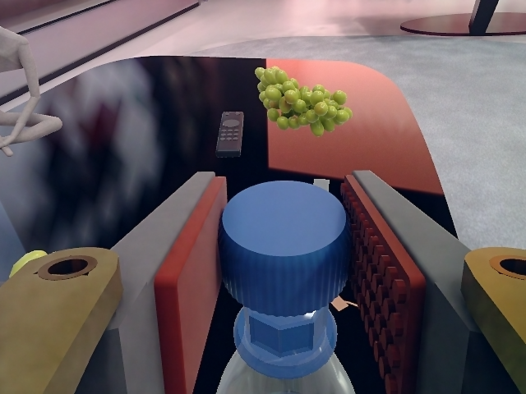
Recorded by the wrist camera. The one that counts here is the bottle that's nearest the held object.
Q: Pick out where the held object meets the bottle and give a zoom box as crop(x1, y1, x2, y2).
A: crop(140, 144, 390, 394)
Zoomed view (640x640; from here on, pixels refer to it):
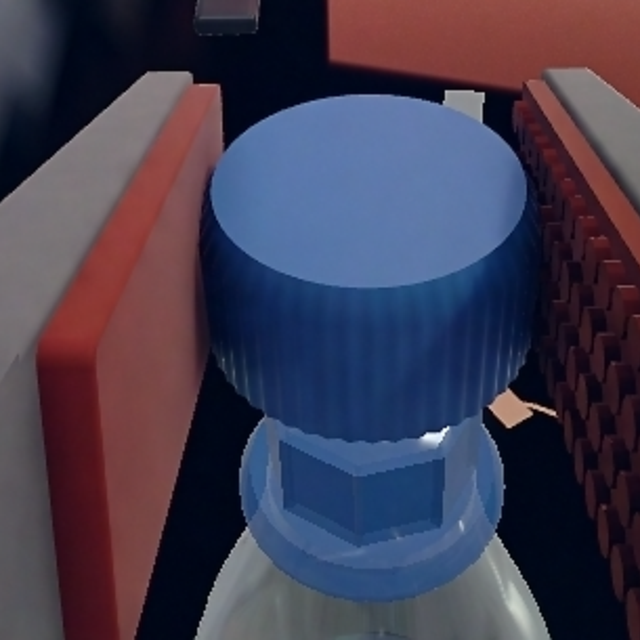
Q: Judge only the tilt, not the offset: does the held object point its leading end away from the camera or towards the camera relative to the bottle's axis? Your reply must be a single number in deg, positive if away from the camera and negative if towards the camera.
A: -1
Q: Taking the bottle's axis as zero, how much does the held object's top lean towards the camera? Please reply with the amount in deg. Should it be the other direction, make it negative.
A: -1
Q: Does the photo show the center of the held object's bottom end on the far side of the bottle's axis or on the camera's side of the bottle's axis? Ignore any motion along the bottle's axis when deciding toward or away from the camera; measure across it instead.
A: Camera's side
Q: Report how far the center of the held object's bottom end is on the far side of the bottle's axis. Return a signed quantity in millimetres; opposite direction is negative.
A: -9.1
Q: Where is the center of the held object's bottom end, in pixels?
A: (369, 314)
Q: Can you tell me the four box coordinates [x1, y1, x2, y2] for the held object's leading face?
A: [208, 212, 532, 442]
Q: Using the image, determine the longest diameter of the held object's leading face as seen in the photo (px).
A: 323 px
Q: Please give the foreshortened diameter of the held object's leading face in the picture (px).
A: 230 px
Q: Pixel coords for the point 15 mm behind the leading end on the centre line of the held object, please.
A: (367, 188)
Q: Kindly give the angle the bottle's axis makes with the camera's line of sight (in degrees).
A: 41 degrees
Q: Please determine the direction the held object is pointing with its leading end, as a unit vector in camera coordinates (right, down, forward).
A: [0.04, 0.82, 0.58]
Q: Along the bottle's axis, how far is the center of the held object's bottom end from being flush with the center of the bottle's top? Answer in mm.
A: 20.2 mm
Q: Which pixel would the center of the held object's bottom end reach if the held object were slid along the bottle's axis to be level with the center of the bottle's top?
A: (369, 450)
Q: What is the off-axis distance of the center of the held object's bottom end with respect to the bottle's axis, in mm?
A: 9.1 mm
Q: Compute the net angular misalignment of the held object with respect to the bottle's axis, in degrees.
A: 1 degree
